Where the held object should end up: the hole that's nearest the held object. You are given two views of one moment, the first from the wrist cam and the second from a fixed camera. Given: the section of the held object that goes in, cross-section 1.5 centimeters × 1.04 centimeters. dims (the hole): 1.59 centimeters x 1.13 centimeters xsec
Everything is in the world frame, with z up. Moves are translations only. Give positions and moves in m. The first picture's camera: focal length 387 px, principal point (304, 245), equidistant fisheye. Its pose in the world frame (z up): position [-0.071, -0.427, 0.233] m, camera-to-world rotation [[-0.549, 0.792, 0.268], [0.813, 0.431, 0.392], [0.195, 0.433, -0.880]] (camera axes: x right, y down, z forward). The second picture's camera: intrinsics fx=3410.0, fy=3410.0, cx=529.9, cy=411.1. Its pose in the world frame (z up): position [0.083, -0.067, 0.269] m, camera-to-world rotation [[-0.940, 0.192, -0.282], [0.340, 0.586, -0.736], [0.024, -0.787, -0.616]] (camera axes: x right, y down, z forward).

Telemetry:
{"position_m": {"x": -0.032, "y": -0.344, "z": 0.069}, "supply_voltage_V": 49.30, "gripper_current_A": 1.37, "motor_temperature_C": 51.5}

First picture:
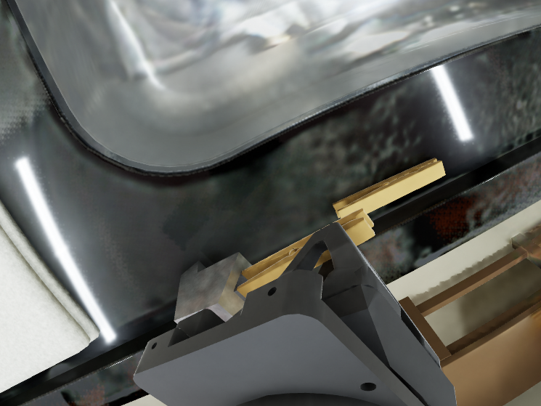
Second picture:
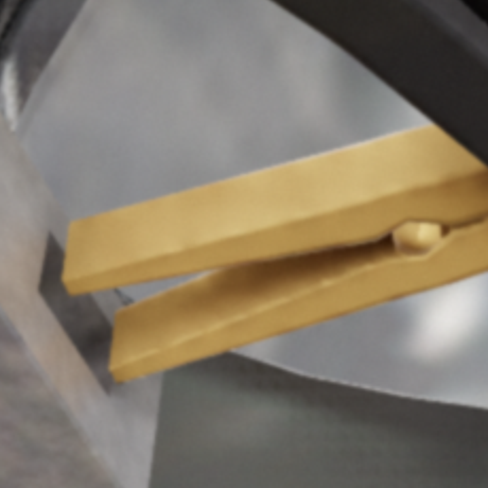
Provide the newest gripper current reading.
1.37 A
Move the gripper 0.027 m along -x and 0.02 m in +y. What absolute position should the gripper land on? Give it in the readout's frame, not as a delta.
{"x": -0.059, "y": -0.324, "z": 0.069}
